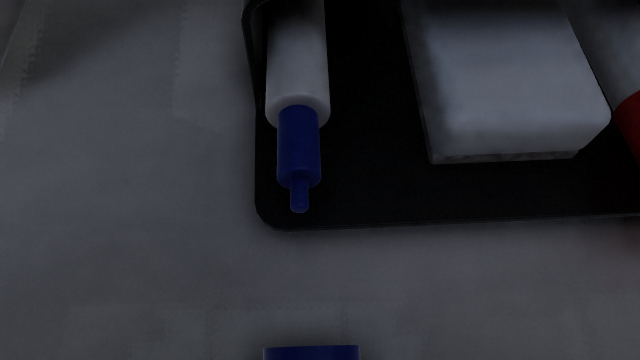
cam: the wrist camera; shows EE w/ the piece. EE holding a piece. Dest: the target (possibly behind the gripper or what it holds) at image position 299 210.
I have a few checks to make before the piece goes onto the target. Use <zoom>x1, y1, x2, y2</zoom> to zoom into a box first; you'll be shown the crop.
<zoom>170, 140, 390, 360</zoom>
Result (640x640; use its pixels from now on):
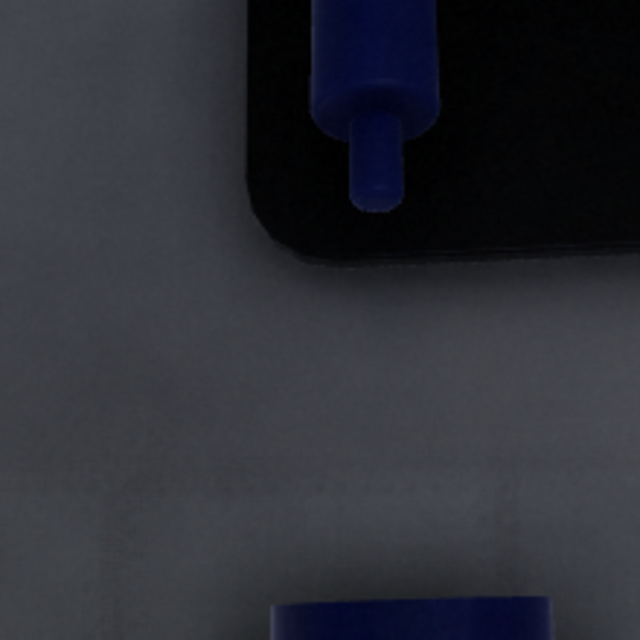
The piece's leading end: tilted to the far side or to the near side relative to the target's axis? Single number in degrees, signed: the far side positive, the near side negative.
-6
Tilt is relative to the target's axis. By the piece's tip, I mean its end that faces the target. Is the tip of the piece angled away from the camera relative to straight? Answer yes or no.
no
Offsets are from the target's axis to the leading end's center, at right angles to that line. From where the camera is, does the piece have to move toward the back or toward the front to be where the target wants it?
back
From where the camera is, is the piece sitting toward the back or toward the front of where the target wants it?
front
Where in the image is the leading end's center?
(412, 601)
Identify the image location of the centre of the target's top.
(376, 204)
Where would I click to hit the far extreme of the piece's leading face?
(411, 604)
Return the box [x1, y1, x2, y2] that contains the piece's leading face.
[272, 596, 552, 606]
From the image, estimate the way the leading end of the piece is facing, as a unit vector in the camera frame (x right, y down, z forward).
[-0.03, -0.92, 0.38]
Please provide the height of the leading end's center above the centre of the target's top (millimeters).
30.7 mm
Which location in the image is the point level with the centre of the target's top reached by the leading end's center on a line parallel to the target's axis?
(395, 191)
